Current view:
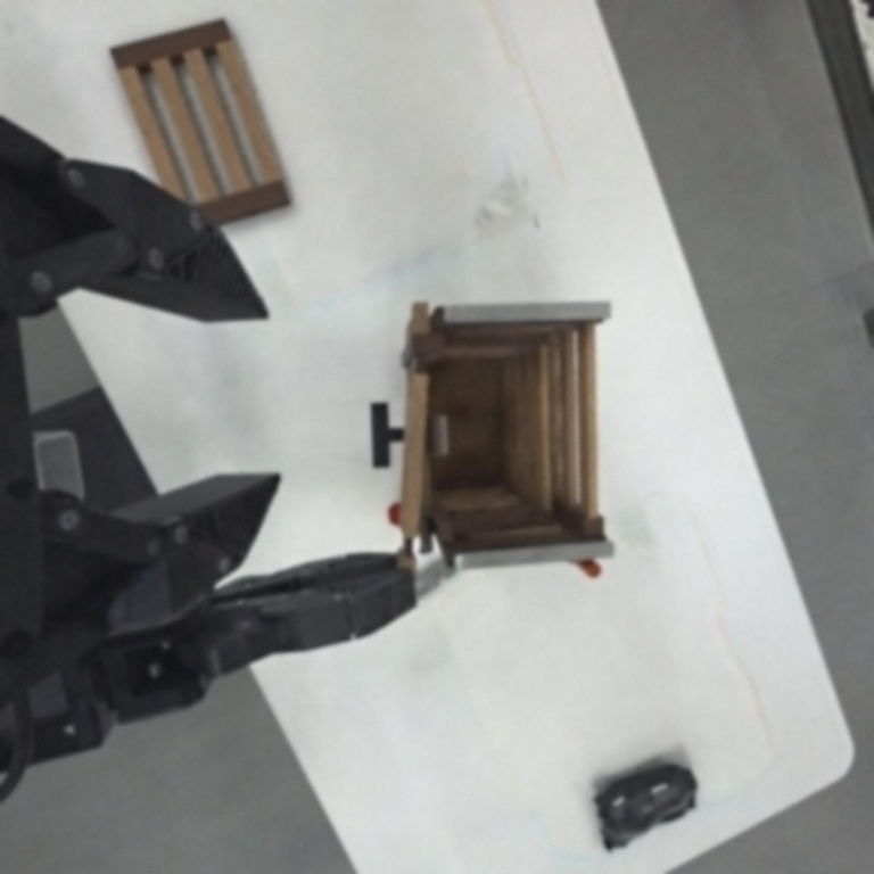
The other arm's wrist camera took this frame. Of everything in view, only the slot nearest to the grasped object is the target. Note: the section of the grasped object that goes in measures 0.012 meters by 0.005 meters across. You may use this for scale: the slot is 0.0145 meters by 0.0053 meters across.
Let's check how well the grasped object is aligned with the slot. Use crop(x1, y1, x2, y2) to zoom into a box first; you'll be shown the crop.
crop(360, 300, 480, 420)
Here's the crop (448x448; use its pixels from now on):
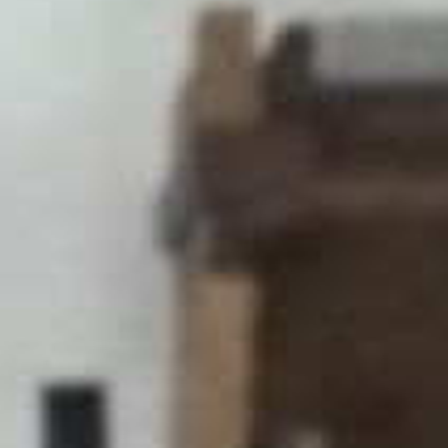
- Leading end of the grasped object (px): [218, 216]
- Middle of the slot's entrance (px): [231, 203]
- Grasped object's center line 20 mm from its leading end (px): [211, 337]
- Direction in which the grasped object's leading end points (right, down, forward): [0.06, -0.99, -0.10]
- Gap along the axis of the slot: 2.1 mm
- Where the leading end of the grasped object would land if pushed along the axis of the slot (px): [217, 203]
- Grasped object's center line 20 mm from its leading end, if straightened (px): [224, 337]
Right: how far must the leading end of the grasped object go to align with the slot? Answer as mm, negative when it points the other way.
2.4
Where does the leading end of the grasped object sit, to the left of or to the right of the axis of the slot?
Left
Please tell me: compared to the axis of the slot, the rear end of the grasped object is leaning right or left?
Left
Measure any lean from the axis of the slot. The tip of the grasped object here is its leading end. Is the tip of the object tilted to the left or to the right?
The tip is tilted to the right.
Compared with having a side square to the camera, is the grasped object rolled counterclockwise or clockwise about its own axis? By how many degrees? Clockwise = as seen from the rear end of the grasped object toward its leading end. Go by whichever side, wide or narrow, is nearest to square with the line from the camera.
Unclear from this view: probably between 24° clockwise and 4° counterclockwise. I'd look again from closer, or from another side.
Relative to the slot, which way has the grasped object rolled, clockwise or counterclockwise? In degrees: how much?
Hard to tell from this view: somewhere between 29° clockwise and 1° clockwise. I'd look again from closer, or from another side.
